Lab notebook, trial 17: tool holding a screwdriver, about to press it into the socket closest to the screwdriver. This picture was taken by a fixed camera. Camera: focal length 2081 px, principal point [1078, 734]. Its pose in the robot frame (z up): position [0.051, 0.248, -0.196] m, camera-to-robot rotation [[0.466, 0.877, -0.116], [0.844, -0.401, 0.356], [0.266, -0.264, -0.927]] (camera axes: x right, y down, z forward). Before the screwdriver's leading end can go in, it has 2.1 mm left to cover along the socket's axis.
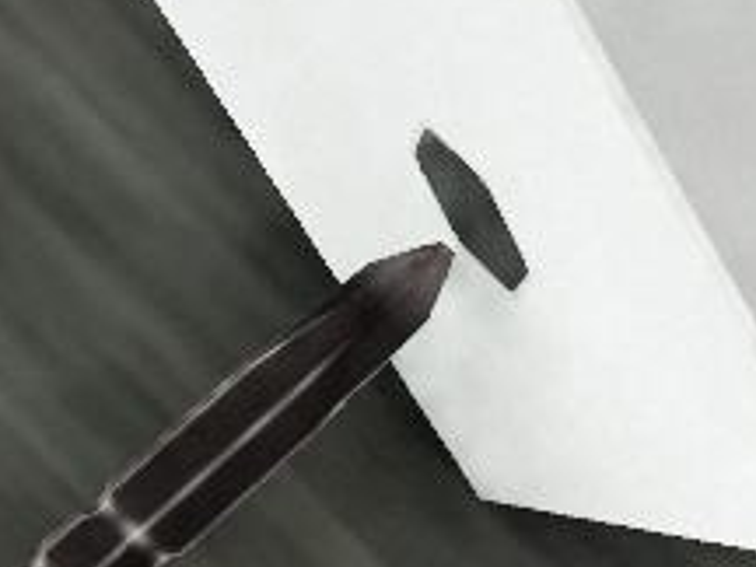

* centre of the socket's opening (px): [470, 212]
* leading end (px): [448, 247]
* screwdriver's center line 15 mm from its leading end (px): [267, 409]
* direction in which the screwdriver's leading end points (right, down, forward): [0.68, -0.71, 0.19]
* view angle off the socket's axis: 73.1°
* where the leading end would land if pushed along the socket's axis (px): [475, 230]

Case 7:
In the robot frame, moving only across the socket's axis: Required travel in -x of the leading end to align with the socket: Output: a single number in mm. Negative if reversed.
0.5

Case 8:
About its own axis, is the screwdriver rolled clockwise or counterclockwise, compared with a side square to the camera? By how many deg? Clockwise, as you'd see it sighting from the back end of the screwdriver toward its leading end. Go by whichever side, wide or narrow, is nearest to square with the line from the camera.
21.4° clockwise

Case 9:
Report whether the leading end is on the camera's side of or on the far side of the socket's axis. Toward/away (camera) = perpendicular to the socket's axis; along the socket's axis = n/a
far side

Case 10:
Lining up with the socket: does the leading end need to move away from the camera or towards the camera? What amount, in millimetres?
1.3 mm towards

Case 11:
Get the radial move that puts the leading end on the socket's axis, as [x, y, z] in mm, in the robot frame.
[-0.5, -0.1, 1.6]

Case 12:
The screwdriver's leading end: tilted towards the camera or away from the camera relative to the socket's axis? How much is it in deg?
8.0° towards

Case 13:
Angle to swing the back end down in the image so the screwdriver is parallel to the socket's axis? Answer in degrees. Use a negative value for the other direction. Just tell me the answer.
-10.2

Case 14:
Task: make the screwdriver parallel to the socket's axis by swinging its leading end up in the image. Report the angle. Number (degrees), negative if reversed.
-10.2

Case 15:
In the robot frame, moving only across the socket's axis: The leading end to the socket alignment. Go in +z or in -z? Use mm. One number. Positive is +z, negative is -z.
1.6

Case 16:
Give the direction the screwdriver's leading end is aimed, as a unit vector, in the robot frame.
[-0.32, 0.93, 0.20]

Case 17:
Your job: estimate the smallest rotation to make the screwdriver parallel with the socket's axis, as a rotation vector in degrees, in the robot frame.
[-11, -3, -6]
